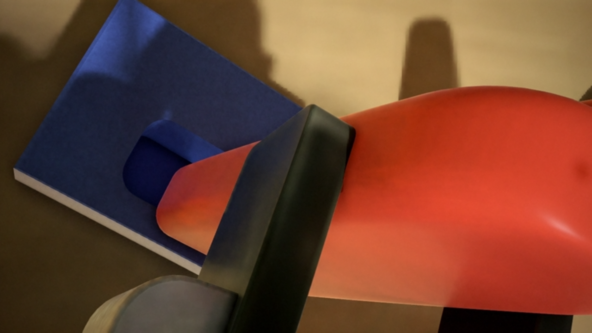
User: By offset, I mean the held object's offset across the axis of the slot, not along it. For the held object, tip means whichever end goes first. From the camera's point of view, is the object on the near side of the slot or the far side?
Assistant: The far side.
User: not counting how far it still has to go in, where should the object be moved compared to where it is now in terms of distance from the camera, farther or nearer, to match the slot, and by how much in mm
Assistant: nearer, 6 mm
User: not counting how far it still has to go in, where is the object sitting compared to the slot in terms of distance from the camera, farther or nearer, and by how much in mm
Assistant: farther, 6 mm
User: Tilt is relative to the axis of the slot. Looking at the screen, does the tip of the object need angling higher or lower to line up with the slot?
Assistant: Higher
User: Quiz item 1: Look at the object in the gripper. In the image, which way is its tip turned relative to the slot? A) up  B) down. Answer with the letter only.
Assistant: B
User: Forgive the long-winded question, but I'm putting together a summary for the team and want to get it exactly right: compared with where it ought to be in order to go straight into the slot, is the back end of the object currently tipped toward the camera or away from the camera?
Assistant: Away
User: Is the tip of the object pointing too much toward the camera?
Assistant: Yes
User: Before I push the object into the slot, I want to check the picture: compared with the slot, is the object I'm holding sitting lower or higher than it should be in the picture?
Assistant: lower
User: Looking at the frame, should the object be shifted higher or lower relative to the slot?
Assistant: Higher
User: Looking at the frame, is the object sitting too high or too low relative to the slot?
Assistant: Too low
